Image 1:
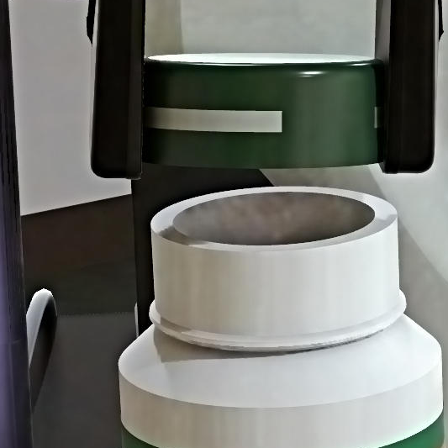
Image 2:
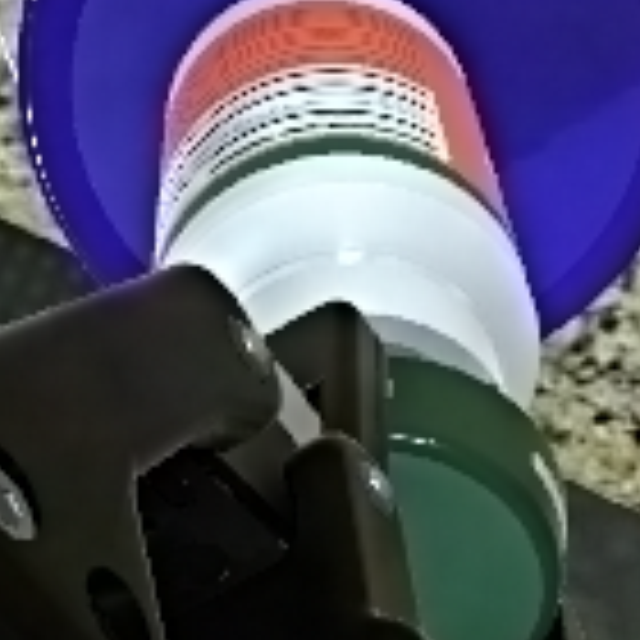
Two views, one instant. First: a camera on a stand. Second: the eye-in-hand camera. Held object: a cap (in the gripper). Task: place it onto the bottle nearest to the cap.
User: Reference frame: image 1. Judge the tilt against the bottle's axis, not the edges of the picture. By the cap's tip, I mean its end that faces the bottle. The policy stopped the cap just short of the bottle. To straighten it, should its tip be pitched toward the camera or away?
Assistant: Its tip should be pitched away from the camera.
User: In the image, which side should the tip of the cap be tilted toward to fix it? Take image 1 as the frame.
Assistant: Right
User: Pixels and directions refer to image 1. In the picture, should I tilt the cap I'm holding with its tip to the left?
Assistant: No
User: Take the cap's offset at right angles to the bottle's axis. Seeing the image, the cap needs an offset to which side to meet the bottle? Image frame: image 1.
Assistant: The right
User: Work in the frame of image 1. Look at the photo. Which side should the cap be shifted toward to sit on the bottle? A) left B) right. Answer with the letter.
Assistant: B
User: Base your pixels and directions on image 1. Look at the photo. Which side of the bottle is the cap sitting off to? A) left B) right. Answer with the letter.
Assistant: A
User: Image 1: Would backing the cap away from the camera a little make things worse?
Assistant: No
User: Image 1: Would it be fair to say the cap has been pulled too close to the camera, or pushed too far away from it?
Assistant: pulled
